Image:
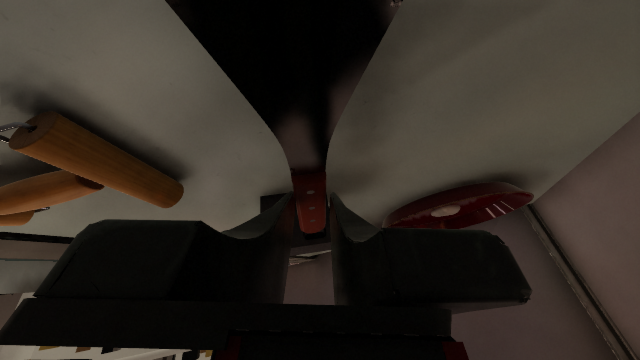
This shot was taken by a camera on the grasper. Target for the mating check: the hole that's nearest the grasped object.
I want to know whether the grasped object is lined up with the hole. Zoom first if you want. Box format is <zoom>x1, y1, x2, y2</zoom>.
<zoom>250, 170, 350, 270</zoom>
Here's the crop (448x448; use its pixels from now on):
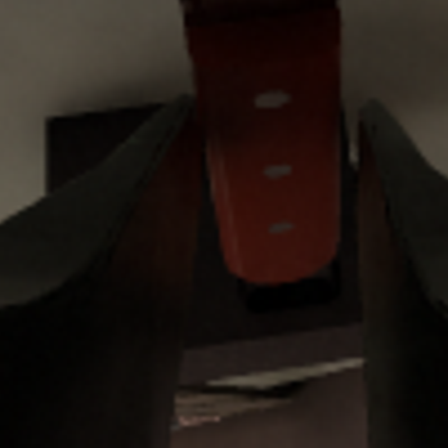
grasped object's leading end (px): (280, 252)
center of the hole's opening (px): (289, 278)
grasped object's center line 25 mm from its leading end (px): (278, 220)
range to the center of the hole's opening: 26.7 cm
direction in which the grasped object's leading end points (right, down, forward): [-0.01, 0.49, 0.87]
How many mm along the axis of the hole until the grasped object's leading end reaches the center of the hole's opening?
Can't tell exactly from nearly end-on: about 19 to 46 mm. A side view would help.
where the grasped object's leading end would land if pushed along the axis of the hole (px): (284, 289)
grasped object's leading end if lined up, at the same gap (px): (286, 240)
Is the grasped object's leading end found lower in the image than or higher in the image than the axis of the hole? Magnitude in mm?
lower, 3 mm
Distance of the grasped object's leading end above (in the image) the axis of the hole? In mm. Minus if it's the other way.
-3
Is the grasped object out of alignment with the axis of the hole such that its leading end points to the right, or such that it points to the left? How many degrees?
left, 1°
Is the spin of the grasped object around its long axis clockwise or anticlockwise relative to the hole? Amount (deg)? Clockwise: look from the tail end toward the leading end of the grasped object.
anticlockwise, 1°
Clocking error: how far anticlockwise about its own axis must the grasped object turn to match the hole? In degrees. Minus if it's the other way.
-1
